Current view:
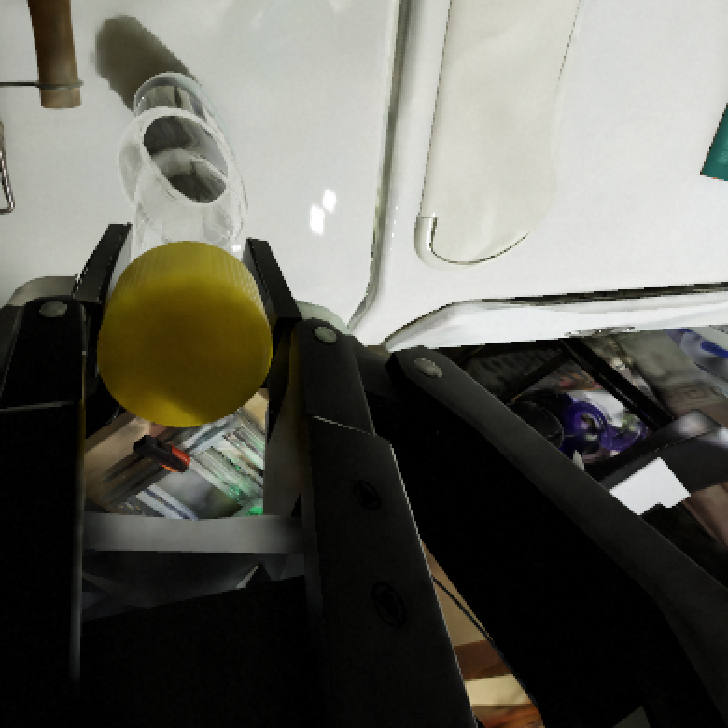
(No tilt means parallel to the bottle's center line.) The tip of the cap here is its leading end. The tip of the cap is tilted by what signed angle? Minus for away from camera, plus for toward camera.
-3°
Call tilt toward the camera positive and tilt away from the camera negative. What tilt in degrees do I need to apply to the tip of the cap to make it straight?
+3°
